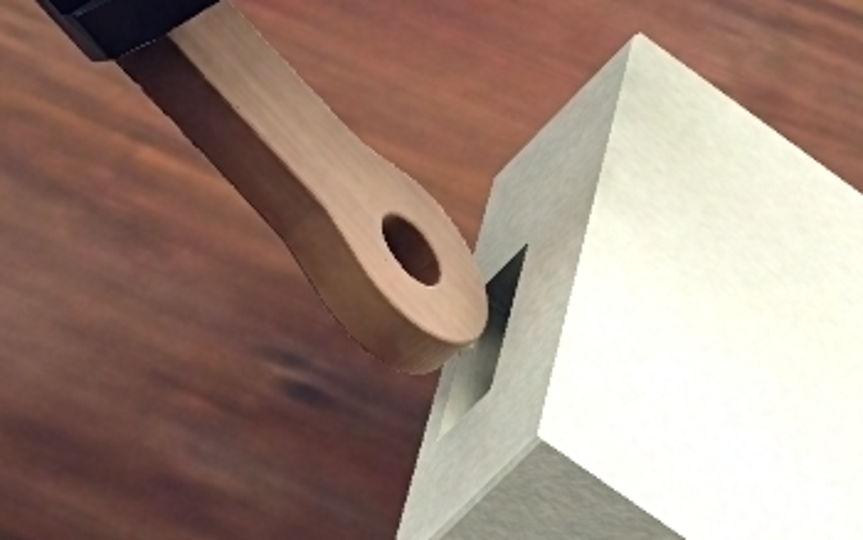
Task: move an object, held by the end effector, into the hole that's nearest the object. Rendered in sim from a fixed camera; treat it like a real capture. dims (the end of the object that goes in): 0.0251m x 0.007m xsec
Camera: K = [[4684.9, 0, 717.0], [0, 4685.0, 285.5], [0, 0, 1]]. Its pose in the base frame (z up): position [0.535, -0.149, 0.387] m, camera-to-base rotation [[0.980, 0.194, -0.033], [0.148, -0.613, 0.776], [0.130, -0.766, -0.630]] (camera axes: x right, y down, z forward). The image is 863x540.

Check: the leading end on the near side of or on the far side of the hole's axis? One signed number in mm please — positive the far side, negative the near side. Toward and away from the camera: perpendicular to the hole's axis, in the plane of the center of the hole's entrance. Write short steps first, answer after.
Leading end at (464,343), hole at (483,340)
Gap along the axis ≈ 1.4 mm
Pushed straight in, it lands at (474,350)
Its miss has a component of 1.9 px to the far side
Scale that way ≈ 2.3 px/mm
Offset = 1.9 / 2.3 = 0.8 mm
Final answer: 0.8

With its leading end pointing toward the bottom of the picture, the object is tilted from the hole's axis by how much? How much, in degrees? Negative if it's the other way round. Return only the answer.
12

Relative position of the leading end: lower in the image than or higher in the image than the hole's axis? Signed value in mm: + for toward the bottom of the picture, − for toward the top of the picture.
1.5

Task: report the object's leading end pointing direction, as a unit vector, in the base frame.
[0.76, -0.13, -0.63]

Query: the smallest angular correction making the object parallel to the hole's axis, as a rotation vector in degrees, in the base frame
[4, -9, 6]

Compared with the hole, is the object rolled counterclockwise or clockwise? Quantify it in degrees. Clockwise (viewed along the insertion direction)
5° counterclockwise

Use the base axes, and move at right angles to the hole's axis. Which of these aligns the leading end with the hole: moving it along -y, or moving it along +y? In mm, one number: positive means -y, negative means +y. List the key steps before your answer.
Move toward the bottom of the picture ≈ -1.5 mm, along [-0.40, -0.62, -0.68]
Move to the far side ≈ -0.8 mm, along [-0.31, 0.79, -0.53]
y: -1.5 × -0.62 + -0.8 × 0.79 = 0.3 mm
Final answer: -0.3
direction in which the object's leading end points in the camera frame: [0.65, 0.71, 0.27]
